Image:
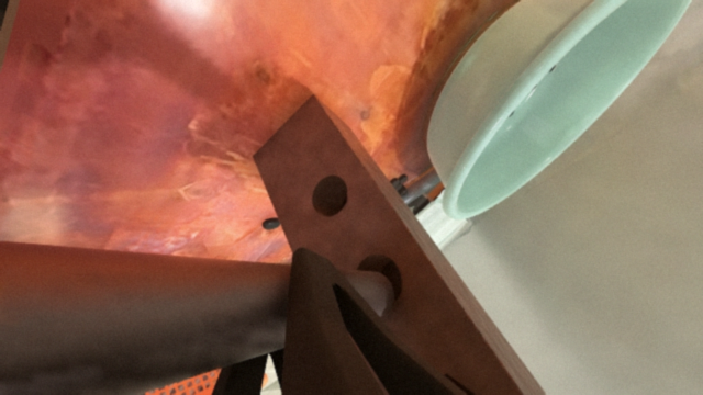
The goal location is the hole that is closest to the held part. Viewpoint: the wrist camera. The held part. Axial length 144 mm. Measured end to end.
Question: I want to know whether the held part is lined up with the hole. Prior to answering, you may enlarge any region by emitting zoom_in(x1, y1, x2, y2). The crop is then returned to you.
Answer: zoom_in(310, 230, 460, 380)
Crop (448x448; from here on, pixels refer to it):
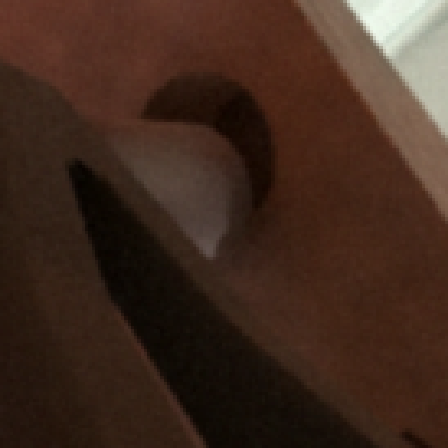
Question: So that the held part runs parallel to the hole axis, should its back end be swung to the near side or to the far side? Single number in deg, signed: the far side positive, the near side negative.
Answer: 3
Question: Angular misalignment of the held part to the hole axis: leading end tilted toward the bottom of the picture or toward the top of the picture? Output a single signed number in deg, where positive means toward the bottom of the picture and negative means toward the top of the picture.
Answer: 1
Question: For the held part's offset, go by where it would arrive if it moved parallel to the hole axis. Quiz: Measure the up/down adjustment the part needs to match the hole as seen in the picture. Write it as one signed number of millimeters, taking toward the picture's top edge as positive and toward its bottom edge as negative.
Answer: +6.4 mm
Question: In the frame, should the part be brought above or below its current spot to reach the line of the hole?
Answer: Above
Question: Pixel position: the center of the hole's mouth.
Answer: (201, 151)
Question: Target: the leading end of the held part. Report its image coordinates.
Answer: (189, 190)
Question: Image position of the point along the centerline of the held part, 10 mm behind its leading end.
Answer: (166, 193)
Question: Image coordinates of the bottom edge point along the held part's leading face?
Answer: (197, 261)
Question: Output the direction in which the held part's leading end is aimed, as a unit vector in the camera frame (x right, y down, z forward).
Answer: [0.44, 0.27, 0.85]
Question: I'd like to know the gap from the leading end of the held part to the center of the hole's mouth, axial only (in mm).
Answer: 4.1 mm
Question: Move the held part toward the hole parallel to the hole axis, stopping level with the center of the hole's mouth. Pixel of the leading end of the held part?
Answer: (198, 189)
